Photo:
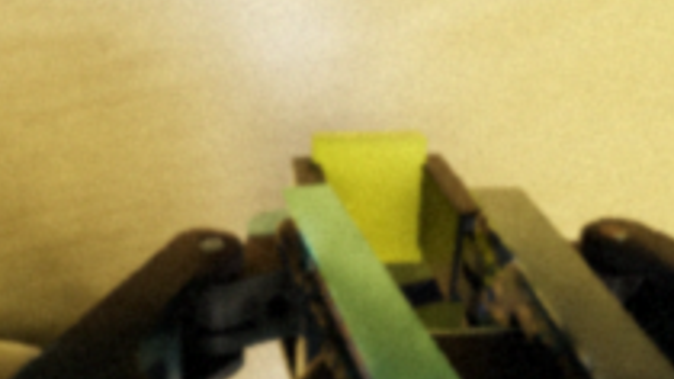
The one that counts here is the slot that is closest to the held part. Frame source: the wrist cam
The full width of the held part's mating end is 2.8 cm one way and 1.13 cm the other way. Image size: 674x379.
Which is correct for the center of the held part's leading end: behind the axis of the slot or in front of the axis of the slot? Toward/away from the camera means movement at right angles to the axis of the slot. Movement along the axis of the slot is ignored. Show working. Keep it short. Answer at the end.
Leading end at (364, 256), slot at (431, 290)
Gap along the axis ≈ 13.5 mm
Pushed straight in, it lands at (371, 301)
Its miss has a component of 5.3 px toward the viewer
Scale that way ≈ 1.73 px/mm
Offset = 5.3 / 1.73 = 3.1 mm
Final answer: In front
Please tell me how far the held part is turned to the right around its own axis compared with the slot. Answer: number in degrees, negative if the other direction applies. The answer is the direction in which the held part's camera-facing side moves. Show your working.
Across its leading end, its midline runs from (311, 255) to (417, 256)
Matched to the slot, that would run from (312, 258) to (414, 253)
So it's rolled about 11° to the left
Final answer: -11
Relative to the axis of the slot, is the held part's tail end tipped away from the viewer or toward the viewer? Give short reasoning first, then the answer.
If it were straight, the held part would be seen about 67° from end-on
It's seen about 71° from end-on
Its tail end leans 71 - 67 = 4° away from the viewer, so its leading end points toward the viewer
Final answer: Away
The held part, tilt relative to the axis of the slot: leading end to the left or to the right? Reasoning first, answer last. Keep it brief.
Leading end at (364, 256)
30 mm back along its center line: (366, 144)
If it were straight, that would be at (347, 147)
The difference has a component of 18.4 px to the right
At about 3.97 px/mm, that's 18.4 / 3.97 = 4.6 mm
Its tail end leans asin(4.6 / 30) = 9° that way, so its leading end points to the left
Final answer: Left
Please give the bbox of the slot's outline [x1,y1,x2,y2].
[372, 270, 493, 313]
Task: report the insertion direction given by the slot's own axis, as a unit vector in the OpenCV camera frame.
[0.18, 0.95, 0.25]
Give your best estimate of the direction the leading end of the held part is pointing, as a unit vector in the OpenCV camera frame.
[0.01, 0.98, 0.20]
